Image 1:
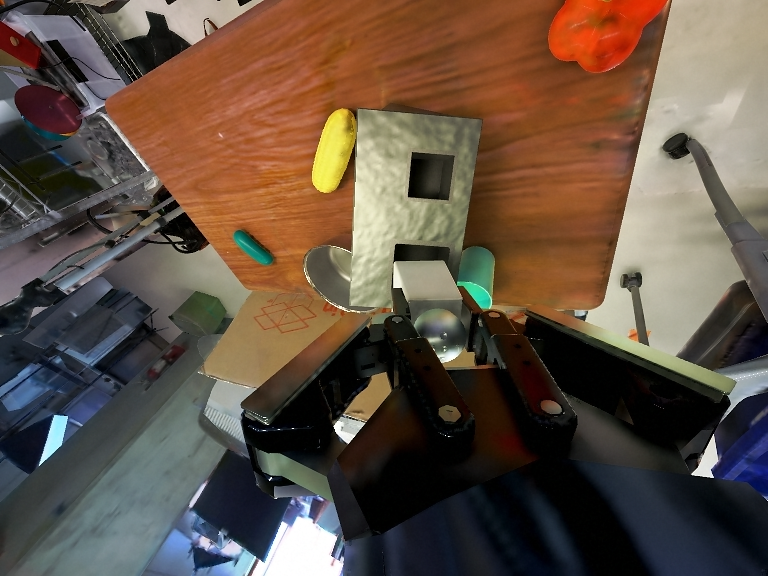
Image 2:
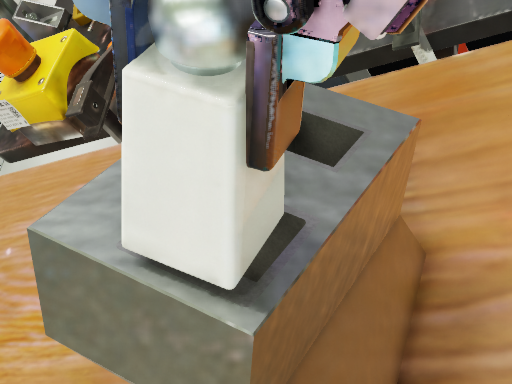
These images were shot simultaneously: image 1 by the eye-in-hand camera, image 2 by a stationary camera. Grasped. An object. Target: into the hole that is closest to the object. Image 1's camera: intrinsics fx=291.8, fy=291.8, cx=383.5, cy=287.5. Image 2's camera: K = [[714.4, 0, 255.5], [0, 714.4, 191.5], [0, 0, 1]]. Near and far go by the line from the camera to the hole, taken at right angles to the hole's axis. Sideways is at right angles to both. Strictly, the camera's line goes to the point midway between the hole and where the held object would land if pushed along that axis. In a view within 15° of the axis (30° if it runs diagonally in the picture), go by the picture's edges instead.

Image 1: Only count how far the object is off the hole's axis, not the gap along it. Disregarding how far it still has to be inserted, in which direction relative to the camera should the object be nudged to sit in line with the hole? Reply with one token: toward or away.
toward

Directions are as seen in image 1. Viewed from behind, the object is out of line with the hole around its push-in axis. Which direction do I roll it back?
Clockwise

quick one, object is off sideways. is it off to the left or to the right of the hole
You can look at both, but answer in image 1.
to the left

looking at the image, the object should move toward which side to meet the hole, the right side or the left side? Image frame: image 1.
the right side

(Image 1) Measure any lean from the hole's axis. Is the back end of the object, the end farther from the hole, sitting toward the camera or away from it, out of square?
Away from it

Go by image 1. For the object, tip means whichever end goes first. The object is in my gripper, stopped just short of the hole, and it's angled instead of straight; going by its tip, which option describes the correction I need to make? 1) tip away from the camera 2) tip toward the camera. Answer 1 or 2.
1
